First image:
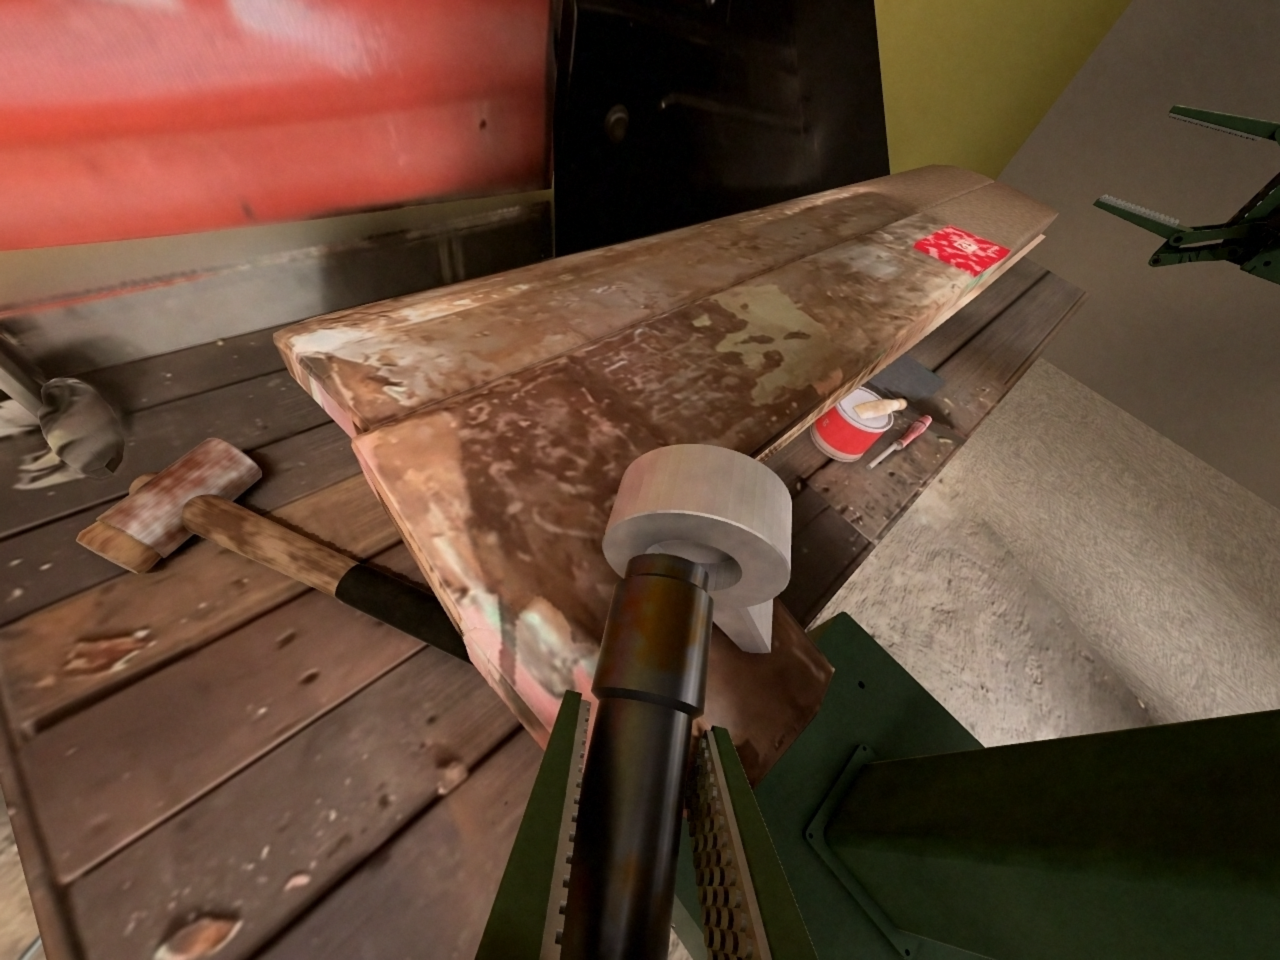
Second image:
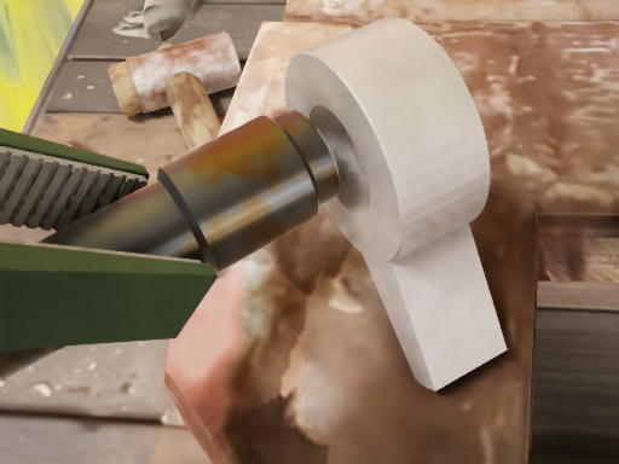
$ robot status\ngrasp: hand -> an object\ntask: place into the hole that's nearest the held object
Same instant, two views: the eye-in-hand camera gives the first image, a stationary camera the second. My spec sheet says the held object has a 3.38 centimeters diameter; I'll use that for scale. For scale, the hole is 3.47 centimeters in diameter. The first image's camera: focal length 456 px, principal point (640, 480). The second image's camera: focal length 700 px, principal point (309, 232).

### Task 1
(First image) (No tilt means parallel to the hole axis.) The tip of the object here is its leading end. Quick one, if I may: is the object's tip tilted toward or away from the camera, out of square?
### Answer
Toward

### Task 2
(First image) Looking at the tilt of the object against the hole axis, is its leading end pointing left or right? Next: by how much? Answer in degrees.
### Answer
left, 2°

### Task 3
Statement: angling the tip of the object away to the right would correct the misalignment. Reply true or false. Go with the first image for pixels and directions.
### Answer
true

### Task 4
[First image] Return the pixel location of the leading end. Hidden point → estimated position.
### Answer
(668, 567)

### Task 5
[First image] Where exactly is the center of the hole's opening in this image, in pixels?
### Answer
(691, 567)

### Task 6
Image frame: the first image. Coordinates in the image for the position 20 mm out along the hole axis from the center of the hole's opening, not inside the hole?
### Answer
(682, 621)

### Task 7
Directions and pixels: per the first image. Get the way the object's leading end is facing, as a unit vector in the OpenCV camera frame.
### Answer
[0.18, -0.80, 0.57]

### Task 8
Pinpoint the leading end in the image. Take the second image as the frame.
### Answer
(317, 151)

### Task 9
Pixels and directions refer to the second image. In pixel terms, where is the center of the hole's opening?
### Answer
(338, 161)

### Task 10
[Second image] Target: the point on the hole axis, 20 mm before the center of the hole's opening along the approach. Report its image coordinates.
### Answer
(277, 188)

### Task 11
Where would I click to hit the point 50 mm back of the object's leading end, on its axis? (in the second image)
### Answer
(168, 231)

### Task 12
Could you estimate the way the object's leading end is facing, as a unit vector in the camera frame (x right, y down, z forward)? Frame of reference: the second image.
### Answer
[0.84, -0.48, 0.26]

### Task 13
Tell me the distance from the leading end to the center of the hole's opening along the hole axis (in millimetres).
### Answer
2 mm

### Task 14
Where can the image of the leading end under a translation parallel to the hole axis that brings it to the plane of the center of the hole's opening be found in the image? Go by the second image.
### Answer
(324, 148)

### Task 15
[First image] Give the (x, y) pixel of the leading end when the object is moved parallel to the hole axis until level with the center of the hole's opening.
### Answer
(669, 562)

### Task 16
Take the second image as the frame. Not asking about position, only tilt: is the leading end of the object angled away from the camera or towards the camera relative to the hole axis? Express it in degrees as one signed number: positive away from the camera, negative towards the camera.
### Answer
0
